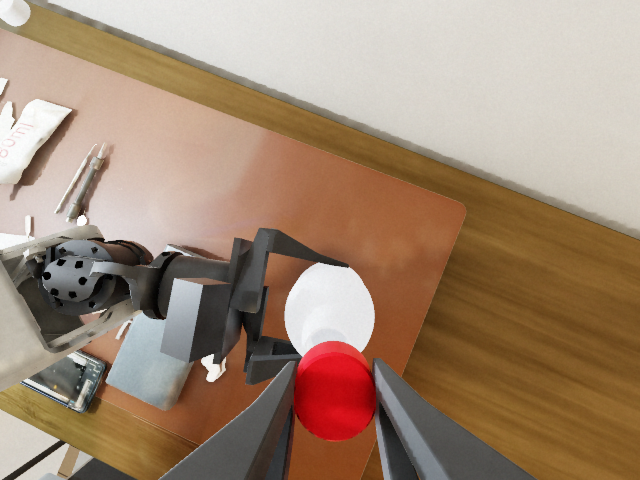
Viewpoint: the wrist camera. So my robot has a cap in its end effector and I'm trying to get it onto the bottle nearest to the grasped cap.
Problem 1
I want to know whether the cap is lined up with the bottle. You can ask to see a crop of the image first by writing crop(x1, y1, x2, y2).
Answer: crop(240, 290, 380, 430)
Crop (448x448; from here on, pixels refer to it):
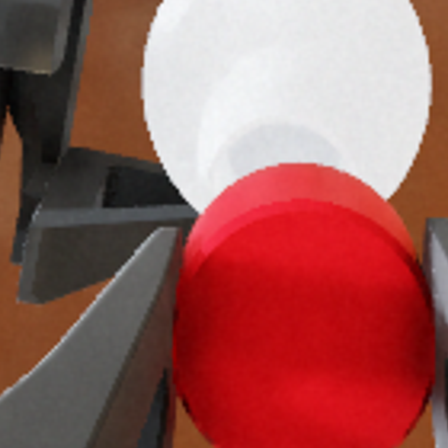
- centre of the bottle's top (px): [282, 194]
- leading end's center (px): [299, 285]
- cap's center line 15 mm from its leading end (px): [303, 342]
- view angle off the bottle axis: 18 degrees
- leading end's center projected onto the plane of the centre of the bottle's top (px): [298, 216]
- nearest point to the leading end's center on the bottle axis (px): [281, 257]

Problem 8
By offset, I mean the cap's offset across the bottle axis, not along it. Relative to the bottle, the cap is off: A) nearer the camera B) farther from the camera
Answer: B

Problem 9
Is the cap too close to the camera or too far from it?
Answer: Too far

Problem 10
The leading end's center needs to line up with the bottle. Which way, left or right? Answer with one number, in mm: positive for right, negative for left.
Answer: -2.5

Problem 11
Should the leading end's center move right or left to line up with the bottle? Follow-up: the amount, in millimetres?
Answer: left, 2.5 mm
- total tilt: 1 degree
